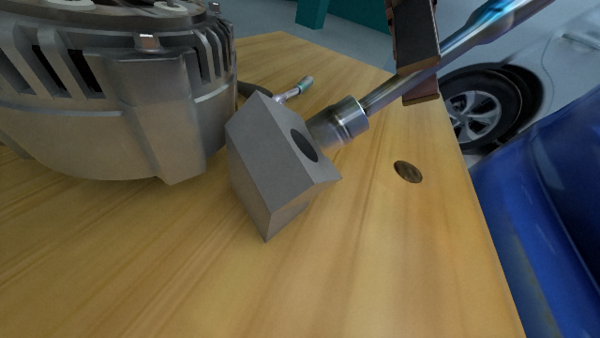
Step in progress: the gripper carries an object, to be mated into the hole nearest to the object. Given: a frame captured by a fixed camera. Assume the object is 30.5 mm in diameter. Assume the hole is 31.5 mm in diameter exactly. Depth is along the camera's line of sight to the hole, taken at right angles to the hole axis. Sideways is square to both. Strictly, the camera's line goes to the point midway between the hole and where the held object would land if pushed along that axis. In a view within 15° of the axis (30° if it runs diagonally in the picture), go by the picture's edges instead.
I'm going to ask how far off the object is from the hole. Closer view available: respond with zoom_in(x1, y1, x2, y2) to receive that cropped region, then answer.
zoom_in(220, 0, 460, 240)
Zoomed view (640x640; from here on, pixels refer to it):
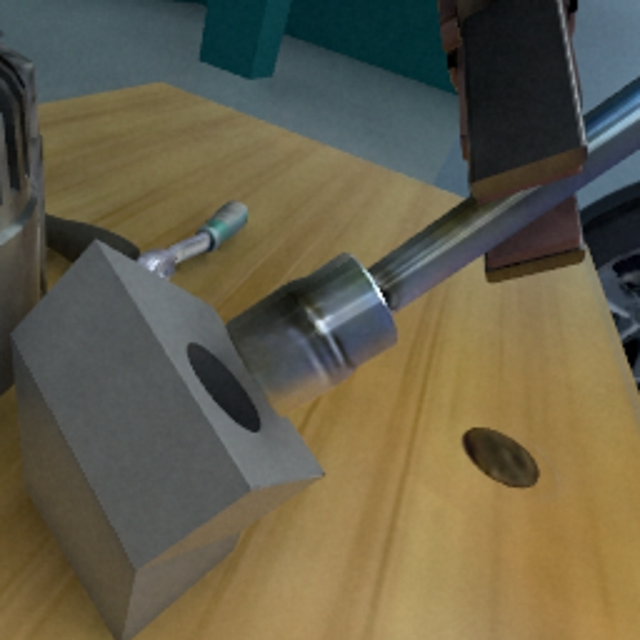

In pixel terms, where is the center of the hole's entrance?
(225, 387)

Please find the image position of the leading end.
(254, 371)

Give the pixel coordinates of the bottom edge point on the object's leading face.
(282, 417)

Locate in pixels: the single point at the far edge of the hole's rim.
(236, 378)

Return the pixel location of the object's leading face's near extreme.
(250, 375)

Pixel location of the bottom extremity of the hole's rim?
(260, 430)

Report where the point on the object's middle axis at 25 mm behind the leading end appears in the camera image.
(334, 320)

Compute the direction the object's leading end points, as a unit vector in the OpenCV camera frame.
[-0.83, 0.49, 0.25]

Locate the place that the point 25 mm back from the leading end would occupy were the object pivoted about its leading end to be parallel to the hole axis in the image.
(328, 311)

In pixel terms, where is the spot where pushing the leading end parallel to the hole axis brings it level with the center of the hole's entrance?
(230, 390)

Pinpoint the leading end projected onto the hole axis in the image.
(249, 367)

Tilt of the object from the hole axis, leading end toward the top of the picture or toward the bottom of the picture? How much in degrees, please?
7° up

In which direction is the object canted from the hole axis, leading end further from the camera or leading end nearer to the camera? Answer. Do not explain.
nearer

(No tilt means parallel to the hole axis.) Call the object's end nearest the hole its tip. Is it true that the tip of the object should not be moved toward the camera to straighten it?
Yes

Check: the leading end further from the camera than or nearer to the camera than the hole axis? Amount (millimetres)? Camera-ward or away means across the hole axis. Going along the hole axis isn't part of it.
Unclear from this view: probably between 2 mm nearer and 10 mm further. I'd look again from closer, or from another side.

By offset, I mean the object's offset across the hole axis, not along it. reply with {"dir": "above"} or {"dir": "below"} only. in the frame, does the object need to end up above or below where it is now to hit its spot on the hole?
{"dir": "above"}

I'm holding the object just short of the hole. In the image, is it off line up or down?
down

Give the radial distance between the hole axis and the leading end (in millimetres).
3
